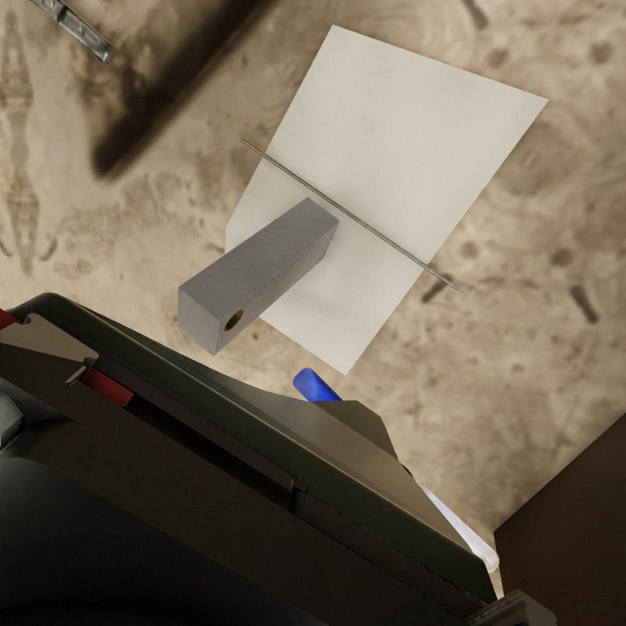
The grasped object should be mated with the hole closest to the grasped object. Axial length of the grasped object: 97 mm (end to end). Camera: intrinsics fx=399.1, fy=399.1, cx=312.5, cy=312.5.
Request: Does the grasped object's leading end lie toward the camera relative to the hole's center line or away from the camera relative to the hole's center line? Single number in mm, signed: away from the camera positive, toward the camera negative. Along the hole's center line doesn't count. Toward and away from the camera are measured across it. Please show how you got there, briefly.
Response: Leading end at [298, 373], hole at [234, 320]
Gap along the axis ≈ 34.5 mm
Pushed straight in, it lands at [232, 319]
Its miss has a component of 1.9 px toward the camera
Scale that way ≈ 0.7 px/mm
Offset = 1.9 / 0.7 = 2.7 mm
Answer: -2.7
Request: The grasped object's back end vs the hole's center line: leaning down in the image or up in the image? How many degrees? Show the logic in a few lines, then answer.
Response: Leading end at [298, 373]
50 mm back along its center line: [394, 465]
If it were straight, that would be at [400, 457]
The difference has a component of 10.0 px down in the image
At about 2.7 px/mm, that's 10.0 / 2.7 = 3.7 mm
Its back end leans asin(3.7 / 50) = 4° that way, so its leading end points up in the image
Answer: down, 4 degrees
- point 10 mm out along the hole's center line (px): [252, 335]
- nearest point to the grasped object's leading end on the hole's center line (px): [298, 373]
